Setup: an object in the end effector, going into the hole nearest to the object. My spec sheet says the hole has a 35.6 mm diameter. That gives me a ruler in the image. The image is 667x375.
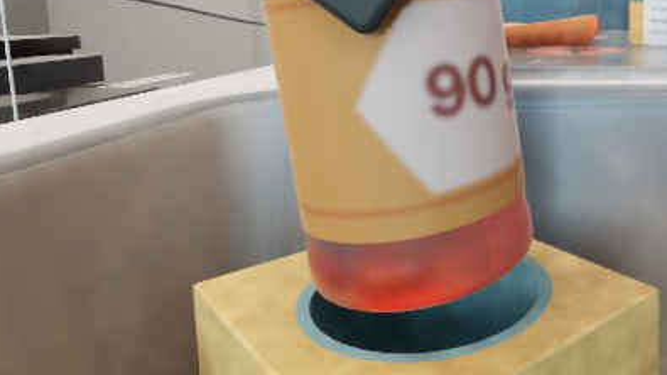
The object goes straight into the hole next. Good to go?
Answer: No. Swing the object's top 7° right, pivoting on its leading end. Then guide it straight in.
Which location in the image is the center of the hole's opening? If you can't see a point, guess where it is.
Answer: (428, 287)
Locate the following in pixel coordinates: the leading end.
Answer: (427, 261)
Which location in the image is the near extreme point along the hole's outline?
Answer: (430, 352)
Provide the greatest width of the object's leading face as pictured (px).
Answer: 222
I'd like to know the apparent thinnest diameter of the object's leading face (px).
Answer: 87
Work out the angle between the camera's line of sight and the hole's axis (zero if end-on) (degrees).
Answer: 64
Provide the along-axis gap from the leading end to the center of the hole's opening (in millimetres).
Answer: 4.5
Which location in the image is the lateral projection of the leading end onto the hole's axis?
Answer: (427, 260)
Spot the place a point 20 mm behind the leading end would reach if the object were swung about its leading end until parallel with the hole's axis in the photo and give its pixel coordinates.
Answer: (423, 136)
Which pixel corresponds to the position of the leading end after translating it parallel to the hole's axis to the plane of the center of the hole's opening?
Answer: (427, 288)
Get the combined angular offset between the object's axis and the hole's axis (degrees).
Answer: 7
